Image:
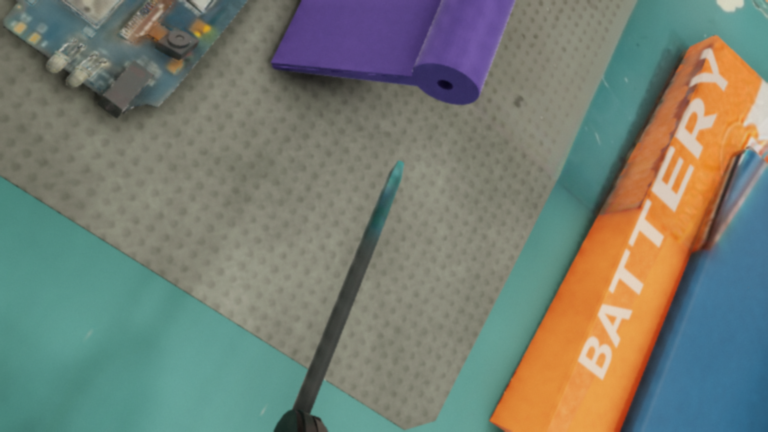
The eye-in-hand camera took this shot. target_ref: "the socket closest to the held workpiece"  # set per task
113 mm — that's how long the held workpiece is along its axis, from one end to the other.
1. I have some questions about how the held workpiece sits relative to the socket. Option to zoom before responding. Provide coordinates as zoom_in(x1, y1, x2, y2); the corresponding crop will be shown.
zoom_in(250, 0, 600, 350)
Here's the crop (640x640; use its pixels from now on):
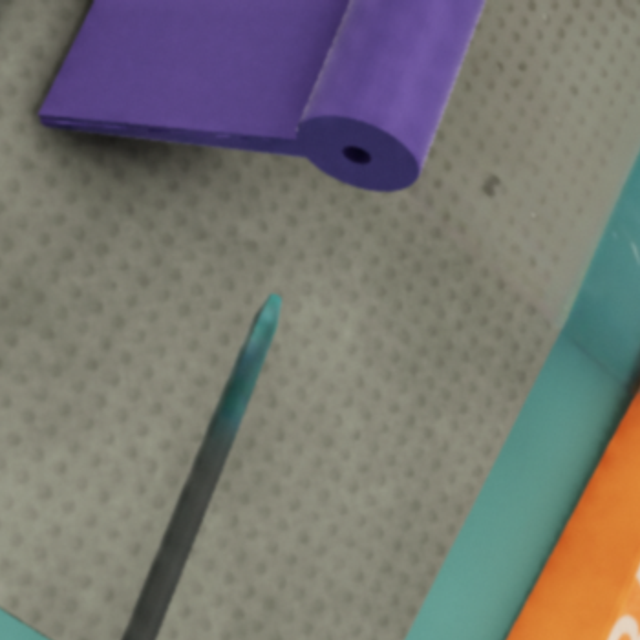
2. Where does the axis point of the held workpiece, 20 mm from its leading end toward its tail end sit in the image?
[222, 428]
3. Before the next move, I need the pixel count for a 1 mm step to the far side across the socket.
3.4
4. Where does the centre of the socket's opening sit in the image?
[356, 155]
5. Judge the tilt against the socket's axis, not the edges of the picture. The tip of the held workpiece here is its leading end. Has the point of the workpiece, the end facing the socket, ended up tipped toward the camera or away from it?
Away from it
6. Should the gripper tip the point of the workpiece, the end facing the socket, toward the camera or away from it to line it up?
Toward the camera
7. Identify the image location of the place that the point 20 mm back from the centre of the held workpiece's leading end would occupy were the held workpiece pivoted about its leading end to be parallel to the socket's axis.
[219, 433]
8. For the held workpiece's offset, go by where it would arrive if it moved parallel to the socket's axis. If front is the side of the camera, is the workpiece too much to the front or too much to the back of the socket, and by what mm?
Too much to the front, 10.3 mm.
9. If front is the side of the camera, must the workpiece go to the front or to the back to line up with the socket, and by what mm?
To the back, 10.3 mm.
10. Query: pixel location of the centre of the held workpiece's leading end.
[274, 297]
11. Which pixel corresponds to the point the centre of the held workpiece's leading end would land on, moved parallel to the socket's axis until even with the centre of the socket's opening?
[349, 113]
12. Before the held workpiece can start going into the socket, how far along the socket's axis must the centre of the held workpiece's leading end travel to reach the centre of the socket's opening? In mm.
29.8 mm
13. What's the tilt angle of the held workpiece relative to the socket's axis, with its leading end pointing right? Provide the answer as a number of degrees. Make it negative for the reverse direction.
0
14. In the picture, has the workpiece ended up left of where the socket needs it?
Yes
